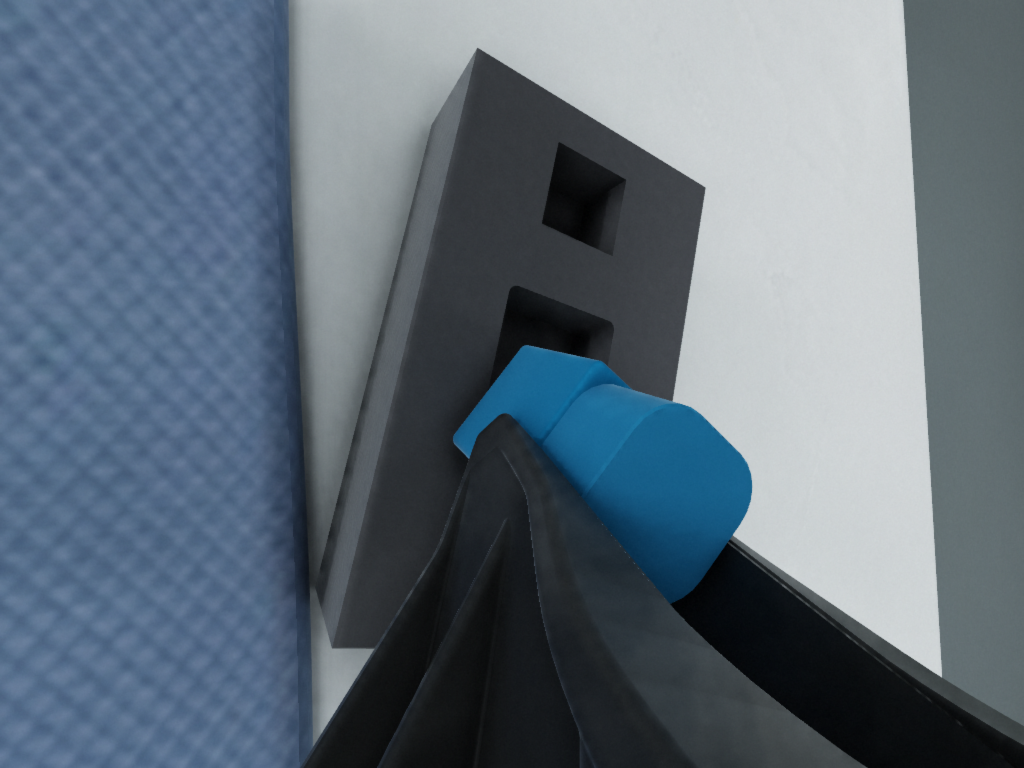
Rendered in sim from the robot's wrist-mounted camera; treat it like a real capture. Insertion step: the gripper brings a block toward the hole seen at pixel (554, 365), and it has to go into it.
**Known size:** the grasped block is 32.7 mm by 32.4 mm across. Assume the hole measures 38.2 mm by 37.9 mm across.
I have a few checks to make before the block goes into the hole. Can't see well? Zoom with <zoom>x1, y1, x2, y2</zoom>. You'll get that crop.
<zoom>220, 110, 800, 690</zoom>
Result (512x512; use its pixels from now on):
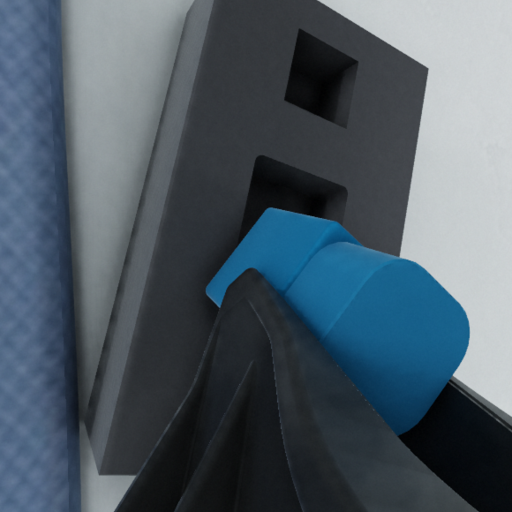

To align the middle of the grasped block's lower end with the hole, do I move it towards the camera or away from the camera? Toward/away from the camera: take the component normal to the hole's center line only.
away

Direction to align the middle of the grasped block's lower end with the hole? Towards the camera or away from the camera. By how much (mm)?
away, 11.5 mm

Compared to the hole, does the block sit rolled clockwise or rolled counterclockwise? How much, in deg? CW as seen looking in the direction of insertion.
clockwise, 23°

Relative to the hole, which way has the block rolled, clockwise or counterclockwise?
clockwise

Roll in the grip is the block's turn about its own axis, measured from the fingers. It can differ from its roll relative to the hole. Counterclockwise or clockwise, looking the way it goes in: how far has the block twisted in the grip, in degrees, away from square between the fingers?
clockwise, 15 degrees

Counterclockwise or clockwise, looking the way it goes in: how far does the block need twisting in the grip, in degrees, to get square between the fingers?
counterclockwise, 15 degrees

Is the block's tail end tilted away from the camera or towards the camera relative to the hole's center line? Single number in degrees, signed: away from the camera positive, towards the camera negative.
-7

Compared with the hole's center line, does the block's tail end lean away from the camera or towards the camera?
towards

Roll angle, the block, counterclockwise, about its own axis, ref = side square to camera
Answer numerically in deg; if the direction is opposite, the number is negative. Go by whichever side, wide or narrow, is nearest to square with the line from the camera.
-8

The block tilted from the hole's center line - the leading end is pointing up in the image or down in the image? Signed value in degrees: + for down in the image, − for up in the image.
-10

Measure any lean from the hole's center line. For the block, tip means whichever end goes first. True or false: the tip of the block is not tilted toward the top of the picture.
False
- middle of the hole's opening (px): [295, 225]
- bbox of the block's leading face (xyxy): [202, 204, 340, 348]
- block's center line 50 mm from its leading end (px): [371, 334]
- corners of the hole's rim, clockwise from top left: [256, 152], [348, 188], [330, 292], [232, 268]
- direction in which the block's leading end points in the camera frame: [-0.34, -0.14, 0.93]
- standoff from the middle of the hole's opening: 5.7 mm
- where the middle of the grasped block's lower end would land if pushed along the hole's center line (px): [266, 278]
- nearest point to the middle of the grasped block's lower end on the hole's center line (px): [304, 224]
